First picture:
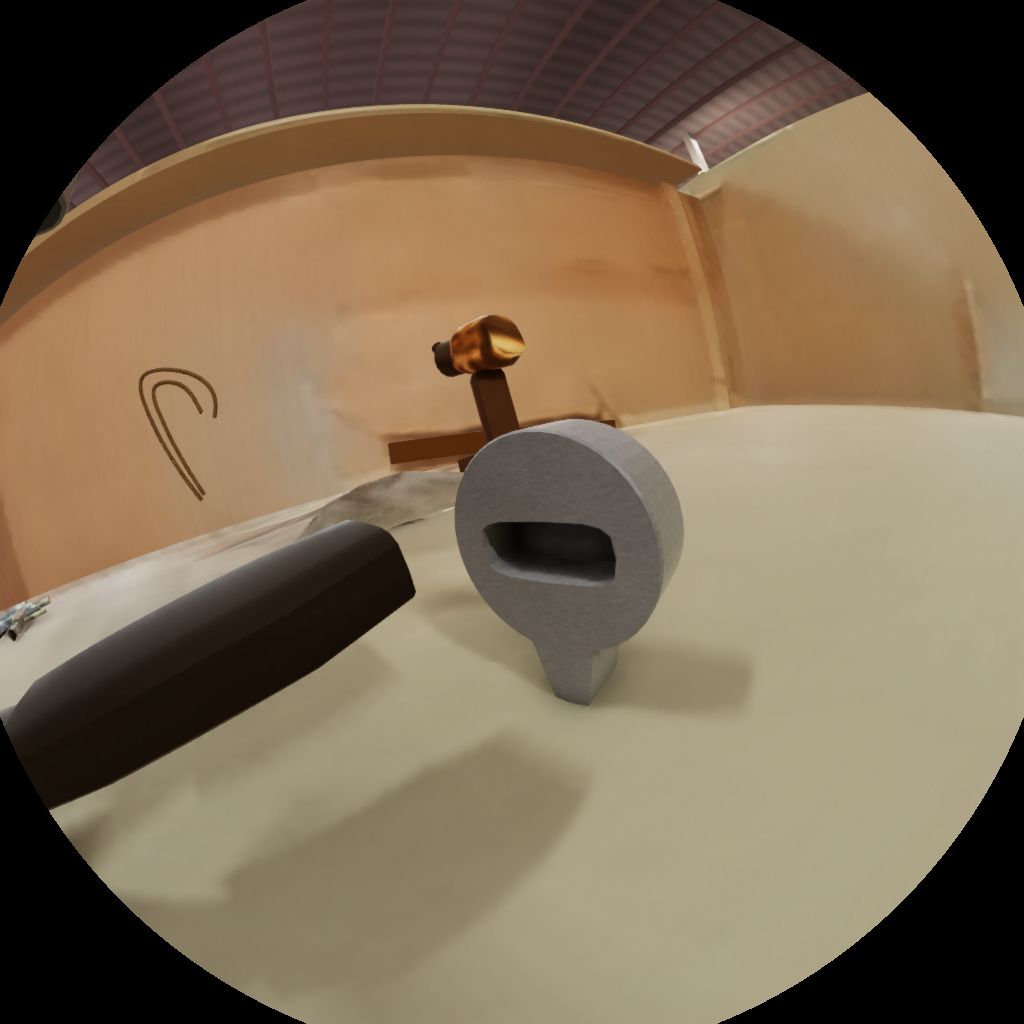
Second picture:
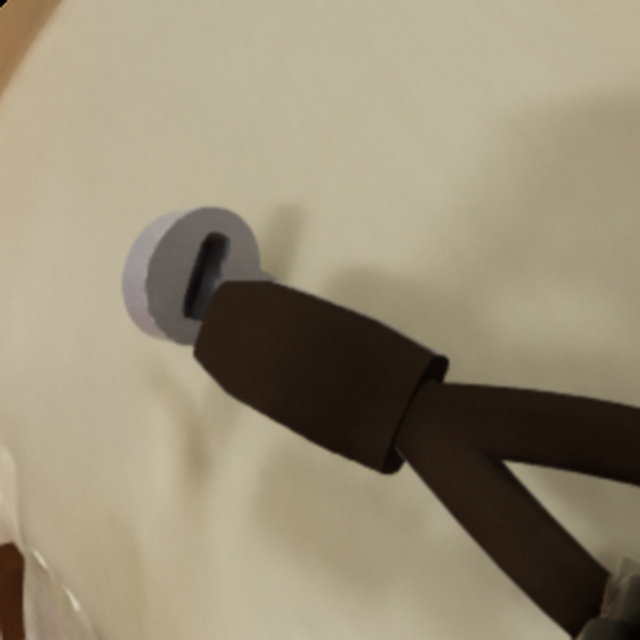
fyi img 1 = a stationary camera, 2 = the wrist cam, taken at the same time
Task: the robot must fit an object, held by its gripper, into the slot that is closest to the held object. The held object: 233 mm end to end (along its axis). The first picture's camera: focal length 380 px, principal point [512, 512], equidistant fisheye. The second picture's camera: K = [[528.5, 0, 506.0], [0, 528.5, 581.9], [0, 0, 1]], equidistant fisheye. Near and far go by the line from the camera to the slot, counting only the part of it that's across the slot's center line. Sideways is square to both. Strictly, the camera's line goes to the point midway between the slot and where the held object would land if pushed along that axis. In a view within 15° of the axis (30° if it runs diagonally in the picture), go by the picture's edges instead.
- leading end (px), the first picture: [375, 554]
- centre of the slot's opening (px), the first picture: [542, 553]
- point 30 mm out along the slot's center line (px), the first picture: [445, 622]
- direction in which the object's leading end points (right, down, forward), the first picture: [0.66, -0.38, 0.65]
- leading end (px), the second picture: [217, 322]
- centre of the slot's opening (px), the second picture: [206, 276]
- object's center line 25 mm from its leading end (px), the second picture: [266, 342]
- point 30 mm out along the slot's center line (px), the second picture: [255, 280]
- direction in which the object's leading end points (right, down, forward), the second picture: [-0.87, -0.48, 0.13]
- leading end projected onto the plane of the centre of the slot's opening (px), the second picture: [172, 315]
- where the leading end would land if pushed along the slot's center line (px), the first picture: [476, 508]

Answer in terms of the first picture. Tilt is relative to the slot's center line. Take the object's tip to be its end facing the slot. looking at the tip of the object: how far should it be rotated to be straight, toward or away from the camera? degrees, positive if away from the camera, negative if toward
+8°

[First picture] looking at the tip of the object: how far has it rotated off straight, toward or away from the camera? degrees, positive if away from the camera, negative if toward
-8°

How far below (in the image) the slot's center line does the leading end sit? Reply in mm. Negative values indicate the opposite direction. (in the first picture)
-16.4

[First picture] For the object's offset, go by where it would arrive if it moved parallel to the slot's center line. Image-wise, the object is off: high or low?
High

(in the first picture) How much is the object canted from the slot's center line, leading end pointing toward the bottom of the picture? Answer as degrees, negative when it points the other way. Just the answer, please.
-1

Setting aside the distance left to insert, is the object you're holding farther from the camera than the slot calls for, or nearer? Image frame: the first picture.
Farther

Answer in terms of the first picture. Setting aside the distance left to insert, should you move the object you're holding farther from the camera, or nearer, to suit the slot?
Nearer
